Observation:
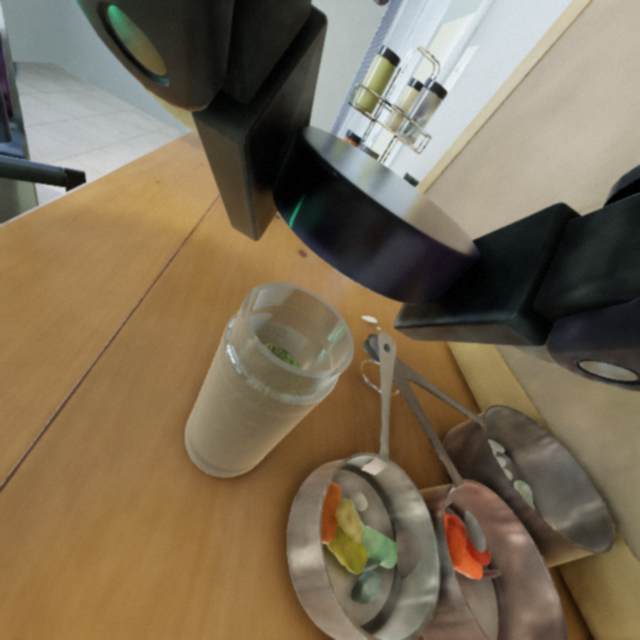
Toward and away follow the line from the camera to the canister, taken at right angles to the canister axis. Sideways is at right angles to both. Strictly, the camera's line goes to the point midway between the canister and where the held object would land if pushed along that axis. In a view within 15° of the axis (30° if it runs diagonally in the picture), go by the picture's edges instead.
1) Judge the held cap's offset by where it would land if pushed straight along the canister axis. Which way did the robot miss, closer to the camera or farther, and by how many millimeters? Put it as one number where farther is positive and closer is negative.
-1.9 mm

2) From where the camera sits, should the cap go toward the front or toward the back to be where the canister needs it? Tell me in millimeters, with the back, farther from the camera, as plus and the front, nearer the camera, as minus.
+1.9 mm
